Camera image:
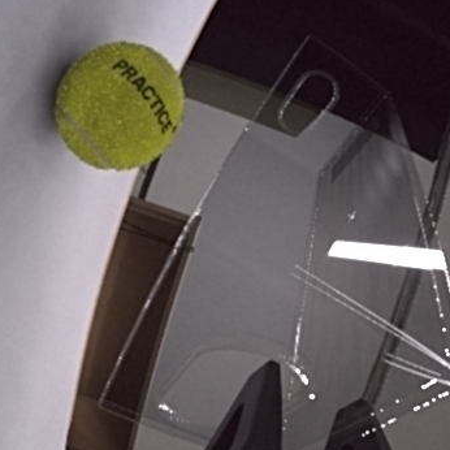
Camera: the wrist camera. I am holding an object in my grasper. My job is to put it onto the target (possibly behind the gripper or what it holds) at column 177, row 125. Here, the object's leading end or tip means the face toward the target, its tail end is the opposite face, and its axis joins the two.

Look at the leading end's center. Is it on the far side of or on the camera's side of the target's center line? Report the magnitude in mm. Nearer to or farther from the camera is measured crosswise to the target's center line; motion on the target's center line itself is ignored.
Hard to tell from this view: somewhere between 8.0 mm to the camera's side and 10.0 mm to the far side. I'd look again from closer, or from another side.
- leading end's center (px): x=235, y=145
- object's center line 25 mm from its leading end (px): x=278, y=170
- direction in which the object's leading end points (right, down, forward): [-0.84, -0.48, -0.26]
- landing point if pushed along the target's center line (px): x=177, y=124
